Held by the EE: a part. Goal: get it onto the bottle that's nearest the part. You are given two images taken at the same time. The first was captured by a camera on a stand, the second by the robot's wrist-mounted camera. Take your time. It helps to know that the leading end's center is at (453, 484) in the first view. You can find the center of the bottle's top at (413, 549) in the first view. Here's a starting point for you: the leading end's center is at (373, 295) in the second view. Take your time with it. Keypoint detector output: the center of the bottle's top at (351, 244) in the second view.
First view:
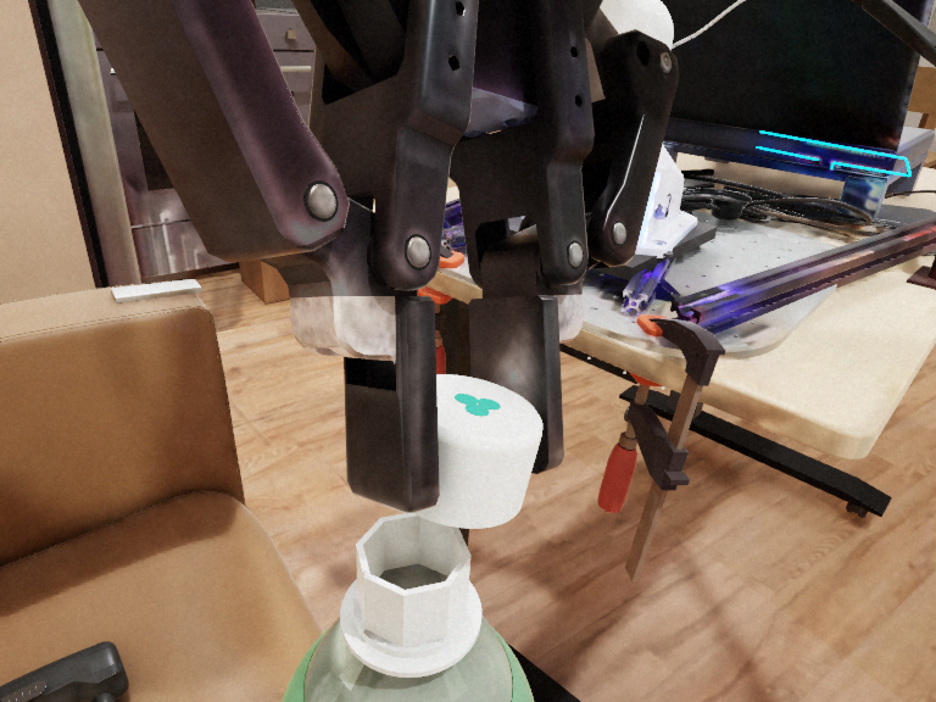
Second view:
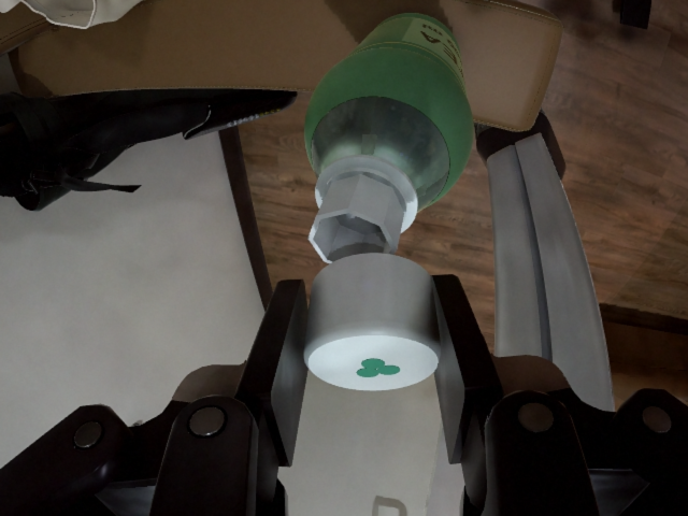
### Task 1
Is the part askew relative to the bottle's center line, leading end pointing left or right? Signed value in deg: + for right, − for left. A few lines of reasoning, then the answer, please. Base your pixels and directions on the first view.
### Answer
Leading end at (453, 484)
10 mm back along its center line: (463, 442)
If it were straight, that would be at (455, 445)
The difference has a component of 8.2 px right
At about 4.9 px/mm, that's 8.2 / 4.9 = 1.7 mm
Its rear end leans asin(1.7 / 10) = 10° that way, so its leading end points left
Answer: -10
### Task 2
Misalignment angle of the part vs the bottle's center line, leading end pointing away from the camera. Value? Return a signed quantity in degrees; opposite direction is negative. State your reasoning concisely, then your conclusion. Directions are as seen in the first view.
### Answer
If it were straight, the part would be seen about 50° from end-on
It's seen about 59° from end-on
Its rear end leans 59 - 50 = 9° away from the camera, so its leading end points towards the camera
Answer: -9
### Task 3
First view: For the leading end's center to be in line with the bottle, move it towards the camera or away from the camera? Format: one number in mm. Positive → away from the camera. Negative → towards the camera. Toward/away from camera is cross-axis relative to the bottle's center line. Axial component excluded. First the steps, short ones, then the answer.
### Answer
The first view: leading end at (453, 484), bottle at (413, 549)
The second view: leading end at (373, 295), bottle at (351, 244)
Let g be the gap along the axis, d the offset away from the first view's camera, and s the offset to the right in the first view
s ≈ 7.9 mm
In the first view it looks 13.1 mm out along the axis: 0.7 g + 0.71 d - 0.03 s = 13.1
In the second view it looks 9.9 mm out along the axis: 0.74 g - 0.63 d + 0.26 s = 9.9
Solving: g = 14.5 mm, d = 4.5 mm
Answer: -4.5
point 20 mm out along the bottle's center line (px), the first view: (414, 475)
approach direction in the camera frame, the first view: [-0.05, 0.88, 0.47]
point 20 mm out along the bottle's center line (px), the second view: (330, 304)
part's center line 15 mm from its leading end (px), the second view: (373, 350)
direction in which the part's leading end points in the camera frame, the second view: [0.04, -0.73, 0.68]
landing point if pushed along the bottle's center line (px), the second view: (384, 253)
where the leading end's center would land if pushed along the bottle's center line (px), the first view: (450, 535)
